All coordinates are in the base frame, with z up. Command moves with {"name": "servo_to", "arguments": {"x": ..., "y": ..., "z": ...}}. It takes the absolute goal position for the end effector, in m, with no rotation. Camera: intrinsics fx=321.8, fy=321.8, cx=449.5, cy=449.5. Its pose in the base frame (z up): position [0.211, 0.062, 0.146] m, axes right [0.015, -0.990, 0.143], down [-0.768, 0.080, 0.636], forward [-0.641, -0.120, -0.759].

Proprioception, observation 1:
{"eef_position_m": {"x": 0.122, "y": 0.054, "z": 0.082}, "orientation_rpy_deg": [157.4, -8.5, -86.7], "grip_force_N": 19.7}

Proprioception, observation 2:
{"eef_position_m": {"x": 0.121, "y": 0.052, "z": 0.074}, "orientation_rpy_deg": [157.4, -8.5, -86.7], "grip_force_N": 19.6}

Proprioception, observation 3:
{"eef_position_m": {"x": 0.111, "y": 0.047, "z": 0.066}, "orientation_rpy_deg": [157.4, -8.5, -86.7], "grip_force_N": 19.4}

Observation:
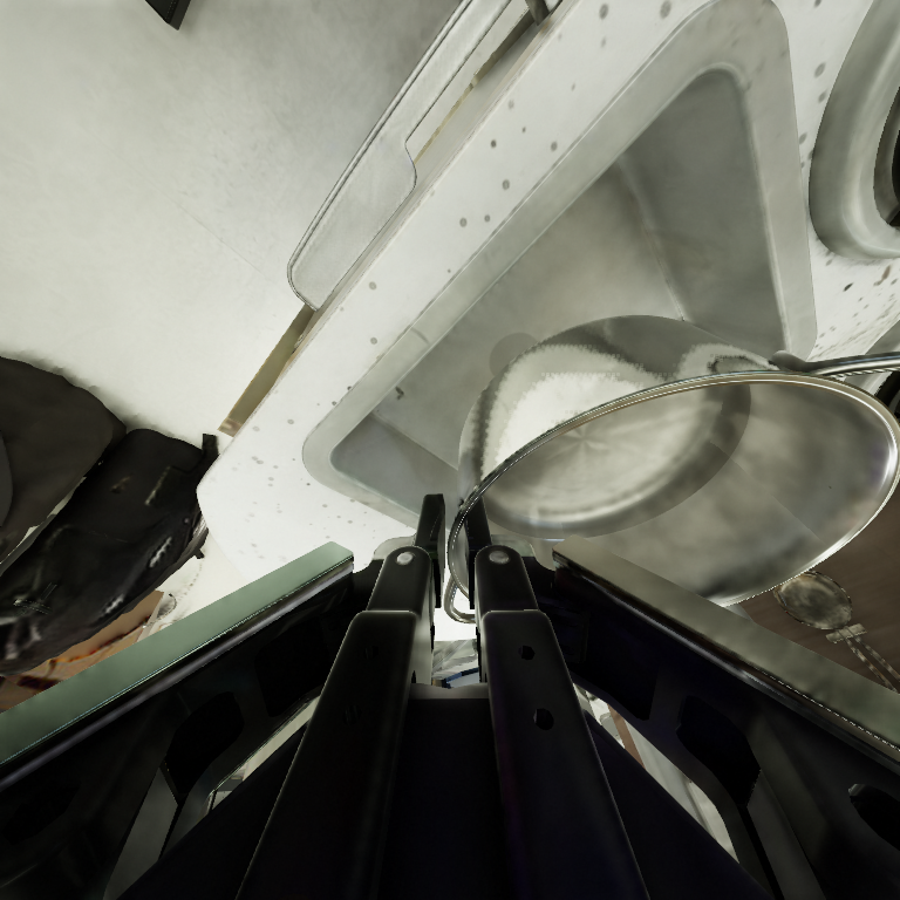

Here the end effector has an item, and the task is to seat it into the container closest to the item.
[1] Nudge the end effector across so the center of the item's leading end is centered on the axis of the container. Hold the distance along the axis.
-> {"name": "servo_to", "arguments": {"x": 0.103, "y": 0.044, "z": 0.066}}

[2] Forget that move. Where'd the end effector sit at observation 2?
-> {"x": 0.121, "y": 0.052, "z": 0.074}
